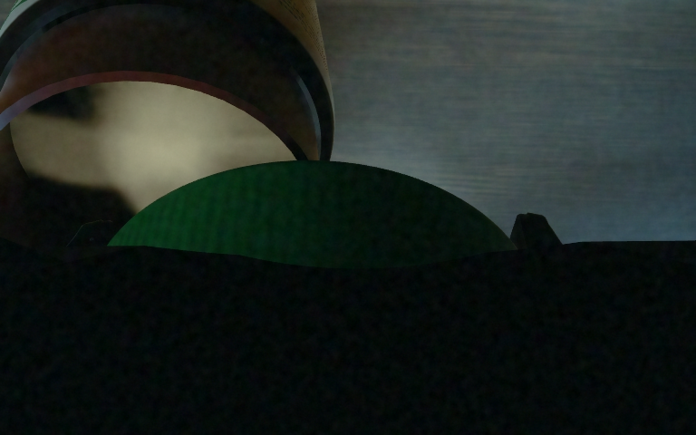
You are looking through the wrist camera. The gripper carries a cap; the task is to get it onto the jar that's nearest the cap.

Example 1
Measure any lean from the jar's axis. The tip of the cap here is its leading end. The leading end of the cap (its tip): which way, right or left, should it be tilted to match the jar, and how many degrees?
Left, 5°

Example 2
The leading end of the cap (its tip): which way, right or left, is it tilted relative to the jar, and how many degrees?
Right, 5°

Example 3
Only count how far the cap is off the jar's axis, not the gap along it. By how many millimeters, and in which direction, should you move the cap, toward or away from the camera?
0.9 mm toward the camera

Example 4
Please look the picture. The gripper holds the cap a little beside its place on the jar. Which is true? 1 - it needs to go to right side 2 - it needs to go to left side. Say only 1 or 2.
2
